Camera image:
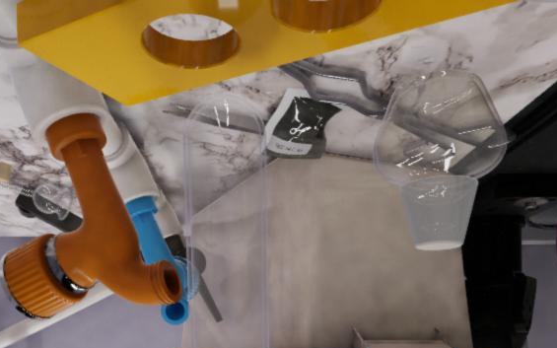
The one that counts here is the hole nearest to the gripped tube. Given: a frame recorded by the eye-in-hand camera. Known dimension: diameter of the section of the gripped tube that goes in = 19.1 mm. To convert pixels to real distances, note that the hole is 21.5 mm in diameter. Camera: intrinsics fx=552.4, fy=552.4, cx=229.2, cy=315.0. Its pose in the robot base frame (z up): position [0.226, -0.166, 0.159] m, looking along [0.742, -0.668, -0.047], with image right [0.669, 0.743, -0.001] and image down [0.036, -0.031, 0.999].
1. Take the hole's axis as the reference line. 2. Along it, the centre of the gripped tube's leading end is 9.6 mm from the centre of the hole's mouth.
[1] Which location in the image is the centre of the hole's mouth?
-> [191, 43]
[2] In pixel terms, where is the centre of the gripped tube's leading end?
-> [223, 95]
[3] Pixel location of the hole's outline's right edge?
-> [240, 44]
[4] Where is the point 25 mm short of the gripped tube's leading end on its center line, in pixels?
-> [226, 204]
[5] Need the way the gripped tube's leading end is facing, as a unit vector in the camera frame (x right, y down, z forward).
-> [-0.02, -0.99, -0.14]
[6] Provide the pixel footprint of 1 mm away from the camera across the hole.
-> 2.4
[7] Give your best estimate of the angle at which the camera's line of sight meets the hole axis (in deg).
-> 61
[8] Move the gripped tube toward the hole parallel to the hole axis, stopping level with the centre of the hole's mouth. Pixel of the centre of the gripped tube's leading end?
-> [223, 55]
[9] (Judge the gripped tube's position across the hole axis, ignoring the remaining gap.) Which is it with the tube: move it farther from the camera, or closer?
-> Move it closer to the camera, 4.7 mm.
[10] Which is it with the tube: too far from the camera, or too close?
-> Too far from the camera, 4.7 mm.
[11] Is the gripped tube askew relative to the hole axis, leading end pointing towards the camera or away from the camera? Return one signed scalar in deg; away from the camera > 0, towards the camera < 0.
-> -11
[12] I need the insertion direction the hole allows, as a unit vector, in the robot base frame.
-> [0.00, 0.00, -1.00]
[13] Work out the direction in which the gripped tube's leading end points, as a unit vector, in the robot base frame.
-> [-0.15, 0.11, -0.98]
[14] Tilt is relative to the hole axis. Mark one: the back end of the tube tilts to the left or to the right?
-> right
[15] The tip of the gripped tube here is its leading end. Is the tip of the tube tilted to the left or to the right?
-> The tip is tilted to the left.
